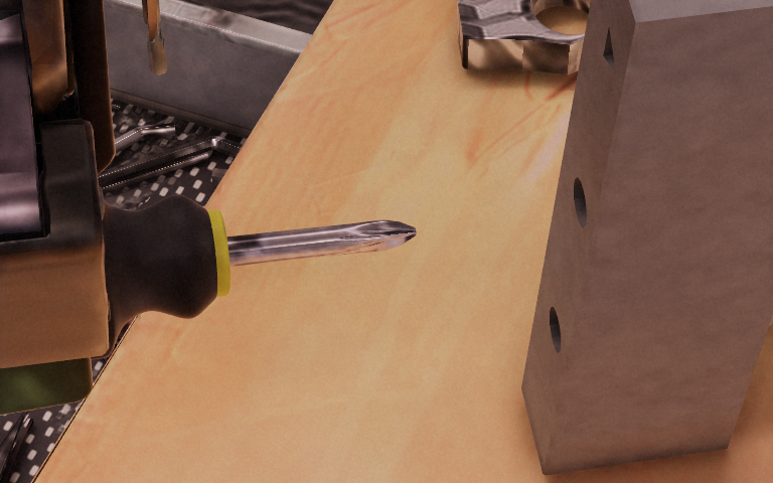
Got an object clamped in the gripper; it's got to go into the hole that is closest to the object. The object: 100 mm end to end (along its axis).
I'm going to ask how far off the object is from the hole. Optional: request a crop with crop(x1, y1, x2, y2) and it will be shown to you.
crop(230, 0, 640, 410)
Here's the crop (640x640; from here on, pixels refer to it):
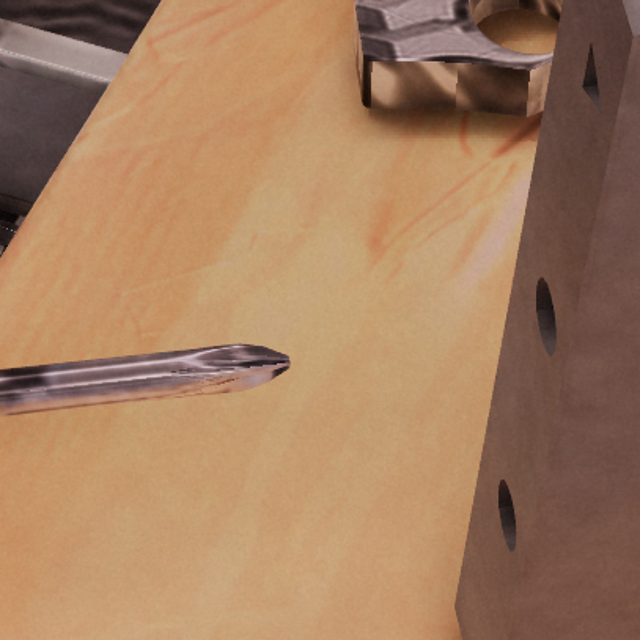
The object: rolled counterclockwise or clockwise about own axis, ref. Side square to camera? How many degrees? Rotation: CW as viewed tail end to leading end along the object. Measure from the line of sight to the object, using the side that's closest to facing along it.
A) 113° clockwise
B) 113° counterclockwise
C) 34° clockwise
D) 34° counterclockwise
D
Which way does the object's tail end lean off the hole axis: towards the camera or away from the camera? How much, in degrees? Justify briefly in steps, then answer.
If it were straight, the object would be seen about 81° from end-on
It's seen about 80° from end-on
Its tail end leans 81 - 80 = 1° towards the camera, so its leading end points away from the camera
=> 1° towards
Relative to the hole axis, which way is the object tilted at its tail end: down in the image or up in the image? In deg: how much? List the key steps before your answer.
Leading end at x=289, y=362
30 mm back along its center line: x=48, y=388
If it were straight, that would be at x=49, y=393
The difference has a component of 5.8 px up in the image
At about 8.18 px/mm, that's 5.8 / 8.18 = 0.7 mm
Its tail end leans asin(0.7 / 30) = 1° that way, so its leading end points down in the image
=> 1° up
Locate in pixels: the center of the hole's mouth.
x=545, y=316
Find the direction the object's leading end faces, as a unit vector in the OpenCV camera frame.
[0.98, -0.11, 0.16]
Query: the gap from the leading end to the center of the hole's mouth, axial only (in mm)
32.3
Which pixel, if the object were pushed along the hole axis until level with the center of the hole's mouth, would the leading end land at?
x=543, y=328
